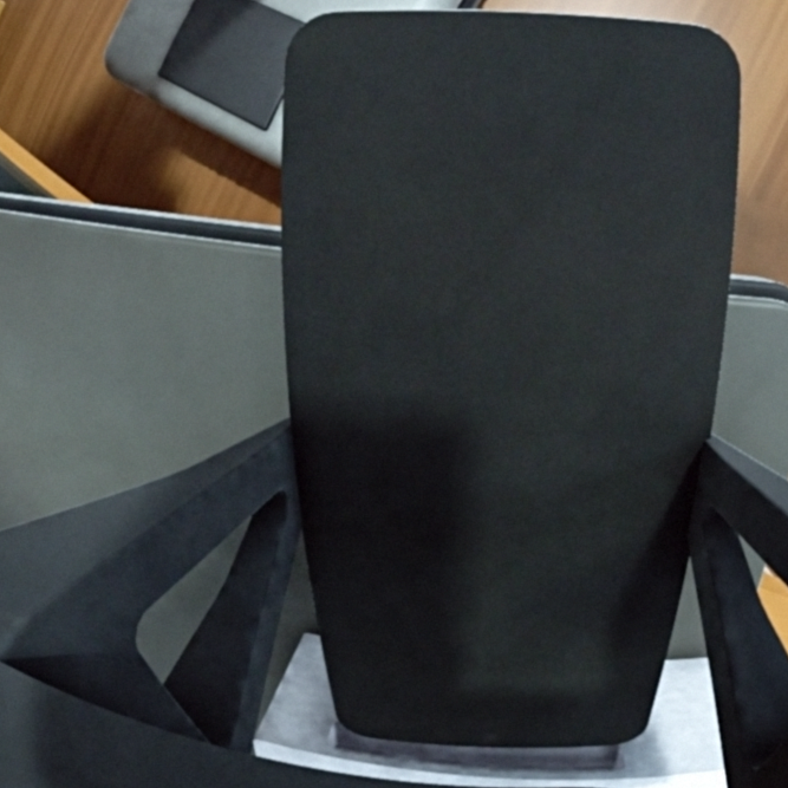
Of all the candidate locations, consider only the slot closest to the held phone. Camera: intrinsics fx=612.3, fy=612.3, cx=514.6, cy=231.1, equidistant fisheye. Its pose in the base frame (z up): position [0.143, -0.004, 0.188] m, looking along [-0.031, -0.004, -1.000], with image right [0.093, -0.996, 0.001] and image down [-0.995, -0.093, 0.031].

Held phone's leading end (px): (491, 736)
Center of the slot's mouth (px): (476, 753)
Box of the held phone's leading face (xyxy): [353, 712, 628, 746]
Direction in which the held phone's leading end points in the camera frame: [-0.04, 0.99, 0.12]
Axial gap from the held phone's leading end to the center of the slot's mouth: 8.0 mm
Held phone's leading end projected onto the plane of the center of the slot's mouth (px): (489, 754)
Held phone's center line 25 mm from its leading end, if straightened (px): (499, 670)
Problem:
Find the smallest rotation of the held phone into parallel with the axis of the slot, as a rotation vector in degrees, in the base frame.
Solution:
[0, 5, -3]
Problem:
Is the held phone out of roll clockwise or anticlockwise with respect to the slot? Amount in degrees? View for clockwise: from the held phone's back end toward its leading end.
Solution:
0.5° anticlockwise
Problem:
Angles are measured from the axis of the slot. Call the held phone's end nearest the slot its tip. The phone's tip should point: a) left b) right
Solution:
a
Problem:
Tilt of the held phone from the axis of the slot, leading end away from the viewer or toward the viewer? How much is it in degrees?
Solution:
5.2° away
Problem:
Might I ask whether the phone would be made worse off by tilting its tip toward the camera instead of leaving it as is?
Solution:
No
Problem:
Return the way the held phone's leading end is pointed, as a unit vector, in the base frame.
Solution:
[-0.99, -0.06, -0.09]
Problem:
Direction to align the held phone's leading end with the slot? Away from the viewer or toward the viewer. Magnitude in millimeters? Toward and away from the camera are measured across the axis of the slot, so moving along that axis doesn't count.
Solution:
0.4 mm toward
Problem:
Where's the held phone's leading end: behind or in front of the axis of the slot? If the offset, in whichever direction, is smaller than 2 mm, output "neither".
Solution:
neither
